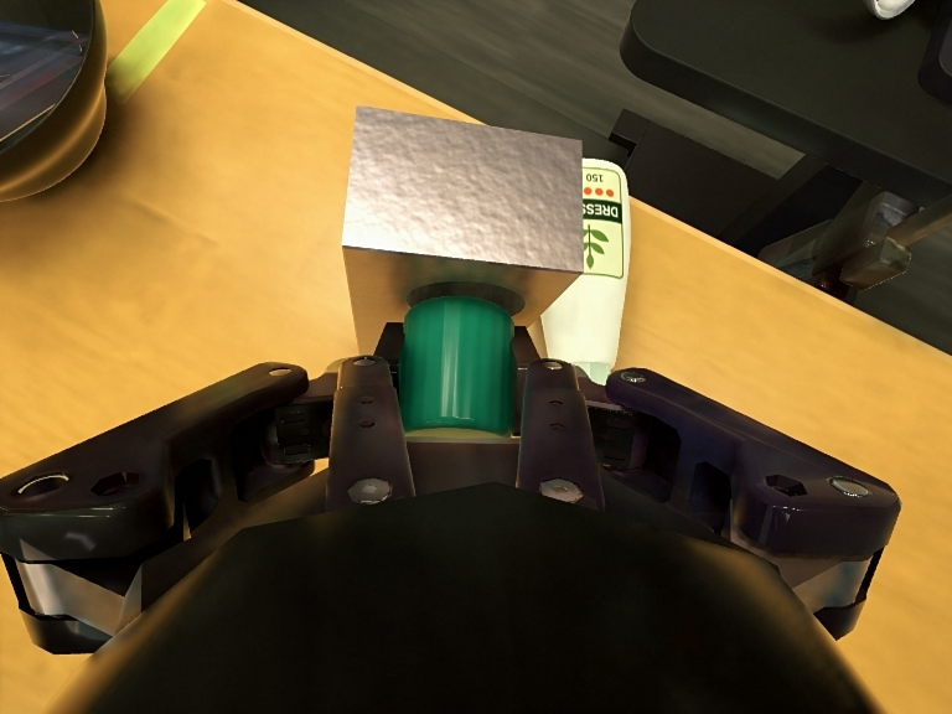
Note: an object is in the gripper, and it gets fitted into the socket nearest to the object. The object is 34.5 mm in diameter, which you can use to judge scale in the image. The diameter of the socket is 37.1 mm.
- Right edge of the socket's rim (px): (525, 306)
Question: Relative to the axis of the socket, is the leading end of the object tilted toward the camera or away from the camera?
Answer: Away
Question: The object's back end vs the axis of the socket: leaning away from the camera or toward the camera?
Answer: Toward
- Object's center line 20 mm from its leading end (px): (456, 380)
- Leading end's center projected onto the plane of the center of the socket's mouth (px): (460, 304)
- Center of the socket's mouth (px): (465, 303)
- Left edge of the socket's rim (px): (406, 301)
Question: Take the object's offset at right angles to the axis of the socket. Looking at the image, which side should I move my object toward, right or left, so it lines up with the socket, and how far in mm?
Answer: Right, 1.7 mm
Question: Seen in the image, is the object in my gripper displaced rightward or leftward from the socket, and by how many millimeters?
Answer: Leftward, 1.7 mm
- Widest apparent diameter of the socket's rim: 119 px
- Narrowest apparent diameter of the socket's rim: 41 px
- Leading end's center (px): (459, 320)
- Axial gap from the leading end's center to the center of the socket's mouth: 5.2 mm
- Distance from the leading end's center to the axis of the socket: 2.1 mm
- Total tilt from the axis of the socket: 9°
